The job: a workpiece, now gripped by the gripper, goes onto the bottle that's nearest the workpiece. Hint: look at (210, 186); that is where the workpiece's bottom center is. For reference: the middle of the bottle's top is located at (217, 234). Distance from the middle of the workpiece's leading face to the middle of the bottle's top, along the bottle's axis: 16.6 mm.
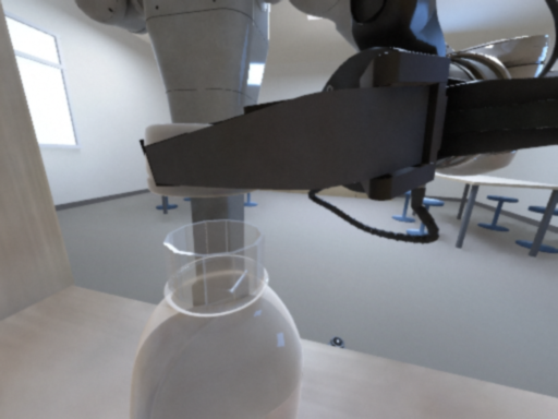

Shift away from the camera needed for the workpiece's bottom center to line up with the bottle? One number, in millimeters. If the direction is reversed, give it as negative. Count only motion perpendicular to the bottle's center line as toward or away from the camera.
-8.4

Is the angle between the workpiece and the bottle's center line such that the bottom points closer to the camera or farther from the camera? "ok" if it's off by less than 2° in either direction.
ok
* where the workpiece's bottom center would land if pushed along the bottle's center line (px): (212, 226)
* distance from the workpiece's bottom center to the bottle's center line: 8.6 mm
